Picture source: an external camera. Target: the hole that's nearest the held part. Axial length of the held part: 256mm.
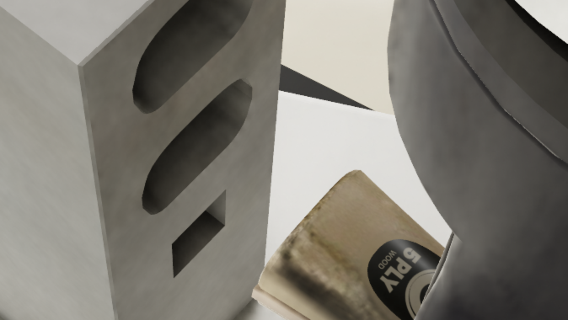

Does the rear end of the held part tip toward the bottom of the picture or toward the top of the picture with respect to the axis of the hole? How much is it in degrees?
down, 2 degrees
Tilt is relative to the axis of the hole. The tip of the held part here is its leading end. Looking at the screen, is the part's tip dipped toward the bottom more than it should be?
No
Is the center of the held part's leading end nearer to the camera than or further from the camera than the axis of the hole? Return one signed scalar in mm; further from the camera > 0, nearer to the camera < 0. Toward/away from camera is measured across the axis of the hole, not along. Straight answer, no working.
0
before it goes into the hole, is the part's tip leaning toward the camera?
yes
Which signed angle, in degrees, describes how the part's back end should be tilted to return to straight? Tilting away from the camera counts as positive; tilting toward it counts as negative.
-4°
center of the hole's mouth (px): [198, 147]
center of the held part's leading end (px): [303, 231]
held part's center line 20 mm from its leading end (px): [380, 293]
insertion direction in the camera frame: [-0.76, -0.59, 0.27]
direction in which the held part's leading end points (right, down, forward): [-0.76, -0.62, 0.21]
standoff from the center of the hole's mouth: 29 mm
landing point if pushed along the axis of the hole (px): [195, 149]
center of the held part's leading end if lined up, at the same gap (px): [305, 228]
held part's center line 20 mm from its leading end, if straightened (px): [381, 290]
